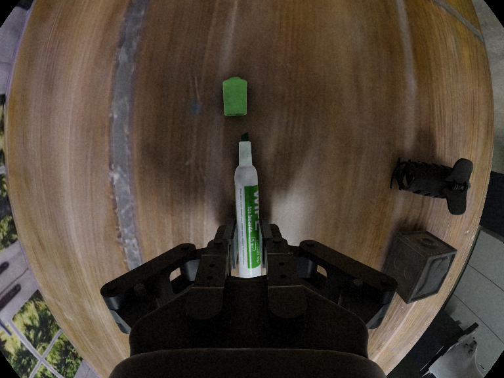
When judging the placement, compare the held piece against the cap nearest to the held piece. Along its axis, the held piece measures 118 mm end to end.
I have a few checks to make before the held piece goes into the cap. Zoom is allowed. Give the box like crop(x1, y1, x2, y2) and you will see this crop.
crop(200, 100, 300, 200)
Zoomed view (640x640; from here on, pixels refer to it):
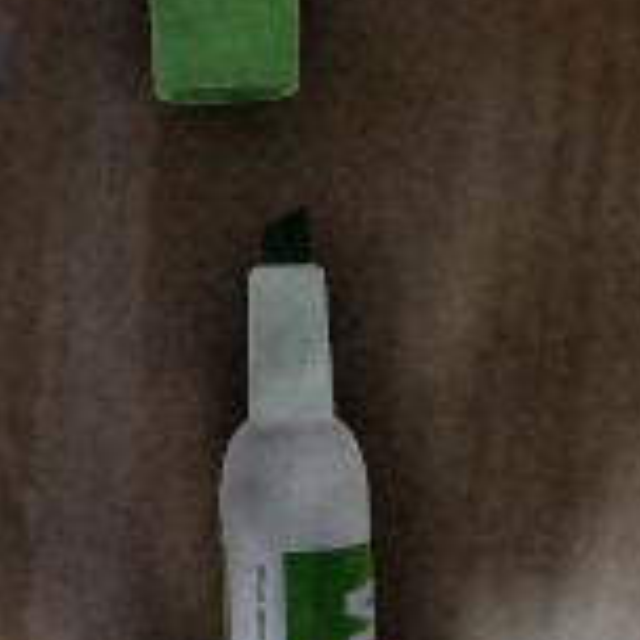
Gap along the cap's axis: 12.9 mm
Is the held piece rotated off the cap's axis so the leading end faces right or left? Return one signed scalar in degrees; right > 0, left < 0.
0
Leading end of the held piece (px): (292, 205)
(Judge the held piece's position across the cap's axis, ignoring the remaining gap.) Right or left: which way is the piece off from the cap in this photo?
It's off to the right.
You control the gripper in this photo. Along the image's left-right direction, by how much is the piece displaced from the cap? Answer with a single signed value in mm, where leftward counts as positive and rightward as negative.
-6.7 mm
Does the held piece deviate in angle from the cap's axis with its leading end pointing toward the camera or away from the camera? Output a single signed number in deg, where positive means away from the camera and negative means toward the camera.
2
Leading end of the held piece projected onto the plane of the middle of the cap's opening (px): (288, 88)
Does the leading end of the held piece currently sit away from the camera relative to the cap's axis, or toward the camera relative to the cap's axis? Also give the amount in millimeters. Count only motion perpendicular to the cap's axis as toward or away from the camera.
Can't tell exactly from this view: probably between 12.0 mm toward and 3.0 mm away. I'd look again from closer, or from another side.
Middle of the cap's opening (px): (227, 94)
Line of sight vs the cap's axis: 82 deg
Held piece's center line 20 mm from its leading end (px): (298, 390)
